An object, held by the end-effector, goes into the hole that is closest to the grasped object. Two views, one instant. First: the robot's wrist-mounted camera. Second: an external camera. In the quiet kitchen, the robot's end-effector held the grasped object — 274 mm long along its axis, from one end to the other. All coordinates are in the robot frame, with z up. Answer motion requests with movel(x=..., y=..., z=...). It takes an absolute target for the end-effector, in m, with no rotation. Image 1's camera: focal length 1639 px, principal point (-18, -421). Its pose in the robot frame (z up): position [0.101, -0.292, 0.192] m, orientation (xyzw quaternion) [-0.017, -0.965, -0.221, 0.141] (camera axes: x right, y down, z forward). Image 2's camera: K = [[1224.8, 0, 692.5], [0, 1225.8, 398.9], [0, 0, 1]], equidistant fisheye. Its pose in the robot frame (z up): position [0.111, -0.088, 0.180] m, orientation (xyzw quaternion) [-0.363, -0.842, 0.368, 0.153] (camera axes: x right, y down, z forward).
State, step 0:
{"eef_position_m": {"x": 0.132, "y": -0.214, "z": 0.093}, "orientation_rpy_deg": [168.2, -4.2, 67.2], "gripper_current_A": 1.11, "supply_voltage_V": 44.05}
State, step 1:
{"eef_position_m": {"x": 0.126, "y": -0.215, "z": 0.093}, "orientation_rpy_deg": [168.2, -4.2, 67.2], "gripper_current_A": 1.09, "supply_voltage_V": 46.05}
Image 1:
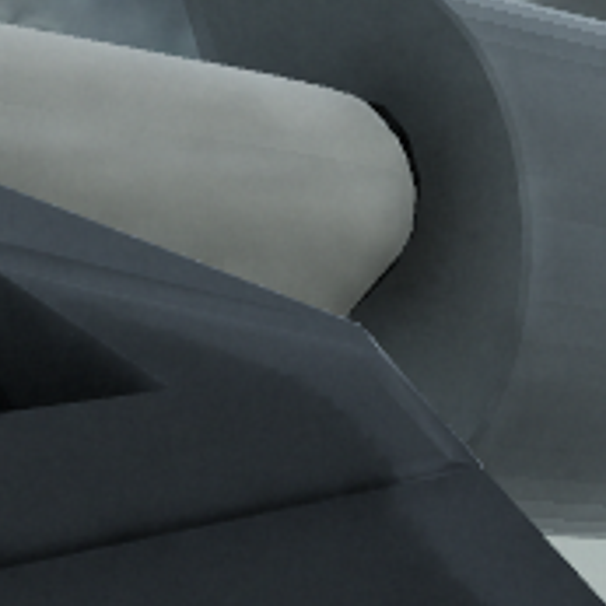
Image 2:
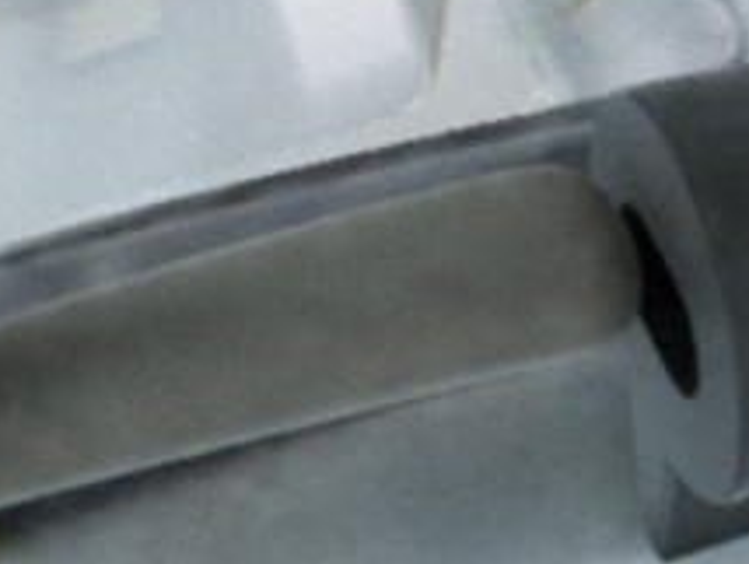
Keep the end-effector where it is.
movel(x=0.126, y=-0.215, z=0.093)
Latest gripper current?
1.09 A
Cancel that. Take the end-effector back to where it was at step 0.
movel(x=0.132, y=-0.214, z=0.093)
